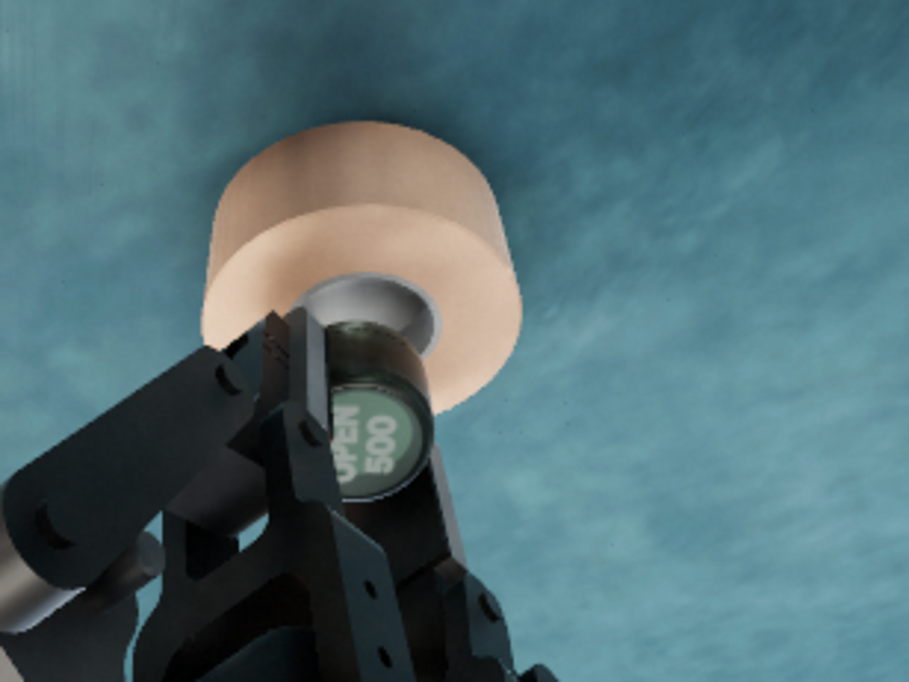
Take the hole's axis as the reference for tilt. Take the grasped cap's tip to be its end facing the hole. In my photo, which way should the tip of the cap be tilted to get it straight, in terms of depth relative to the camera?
Toward the camera

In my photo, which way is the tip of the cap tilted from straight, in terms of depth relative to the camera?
Away from the camera

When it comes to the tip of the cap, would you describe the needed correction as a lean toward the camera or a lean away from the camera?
Toward

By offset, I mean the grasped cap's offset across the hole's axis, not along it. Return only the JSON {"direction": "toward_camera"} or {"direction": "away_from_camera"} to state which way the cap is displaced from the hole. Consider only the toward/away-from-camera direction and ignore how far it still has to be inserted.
{"direction": "toward_camera"}

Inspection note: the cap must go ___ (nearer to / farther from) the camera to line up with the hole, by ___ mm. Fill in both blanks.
Farther from, 2.0 mm

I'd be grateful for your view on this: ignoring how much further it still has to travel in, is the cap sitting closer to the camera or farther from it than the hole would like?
closer

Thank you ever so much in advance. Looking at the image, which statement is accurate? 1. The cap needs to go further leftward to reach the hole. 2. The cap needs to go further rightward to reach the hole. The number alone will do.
2

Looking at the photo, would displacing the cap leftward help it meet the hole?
No
